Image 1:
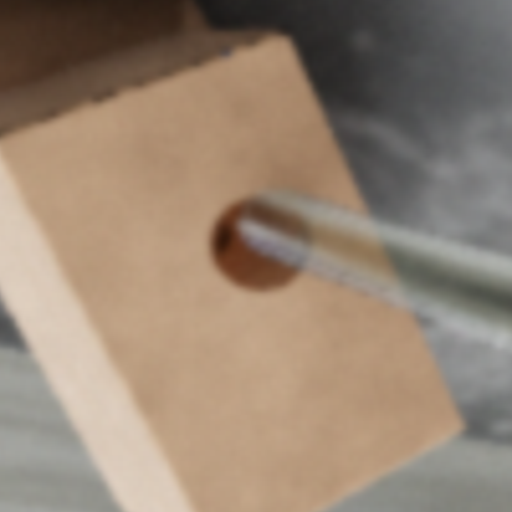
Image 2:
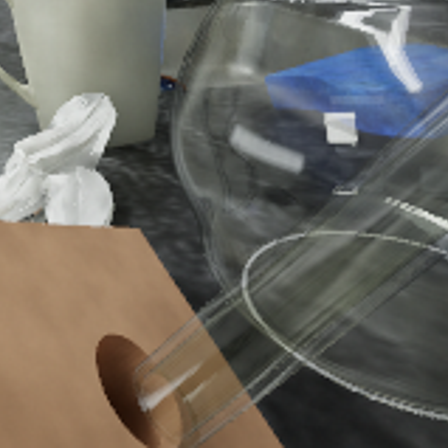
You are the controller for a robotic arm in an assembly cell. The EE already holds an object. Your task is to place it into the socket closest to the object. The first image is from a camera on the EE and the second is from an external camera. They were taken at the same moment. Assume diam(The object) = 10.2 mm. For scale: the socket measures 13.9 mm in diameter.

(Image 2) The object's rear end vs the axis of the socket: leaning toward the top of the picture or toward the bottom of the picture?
up

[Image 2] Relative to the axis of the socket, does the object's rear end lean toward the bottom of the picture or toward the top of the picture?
up

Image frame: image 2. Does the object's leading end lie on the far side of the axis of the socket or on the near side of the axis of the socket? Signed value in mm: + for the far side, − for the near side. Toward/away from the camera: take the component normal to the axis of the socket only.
2.0

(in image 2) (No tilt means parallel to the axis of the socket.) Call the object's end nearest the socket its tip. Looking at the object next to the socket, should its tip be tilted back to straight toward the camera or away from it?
Its tip should be tilted back toward the camera.

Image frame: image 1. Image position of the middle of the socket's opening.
[262, 243]

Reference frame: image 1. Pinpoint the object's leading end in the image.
[275, 221]

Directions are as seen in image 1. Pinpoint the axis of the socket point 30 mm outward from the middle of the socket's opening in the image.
[352, 263]

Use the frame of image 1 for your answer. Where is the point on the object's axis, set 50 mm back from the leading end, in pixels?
[427, 274]

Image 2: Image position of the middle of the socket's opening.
[138, 389]

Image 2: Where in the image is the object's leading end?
[165, 405]

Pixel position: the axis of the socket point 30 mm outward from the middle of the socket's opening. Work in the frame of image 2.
[330, 246]

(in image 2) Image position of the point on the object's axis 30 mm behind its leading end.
[349, 252]

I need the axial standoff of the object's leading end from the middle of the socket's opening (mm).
0.9 mm

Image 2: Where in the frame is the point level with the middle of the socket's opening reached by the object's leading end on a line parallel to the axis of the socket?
[160, 408]

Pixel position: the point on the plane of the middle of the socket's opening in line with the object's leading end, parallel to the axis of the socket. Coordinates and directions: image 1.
[273, 221]
